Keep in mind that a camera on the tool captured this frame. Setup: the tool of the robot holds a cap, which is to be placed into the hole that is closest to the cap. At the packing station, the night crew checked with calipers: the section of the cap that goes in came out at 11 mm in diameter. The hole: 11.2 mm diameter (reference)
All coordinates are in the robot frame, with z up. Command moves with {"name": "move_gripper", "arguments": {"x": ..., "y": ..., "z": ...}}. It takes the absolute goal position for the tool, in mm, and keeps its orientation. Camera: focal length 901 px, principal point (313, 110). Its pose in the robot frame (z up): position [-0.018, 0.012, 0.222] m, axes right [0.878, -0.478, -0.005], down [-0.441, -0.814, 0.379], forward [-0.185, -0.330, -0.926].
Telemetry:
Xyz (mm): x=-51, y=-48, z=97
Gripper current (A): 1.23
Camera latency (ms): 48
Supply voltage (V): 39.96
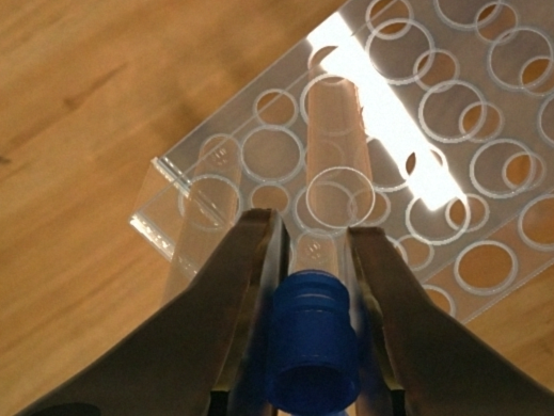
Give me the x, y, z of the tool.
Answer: x=-51, y=-48, z=97
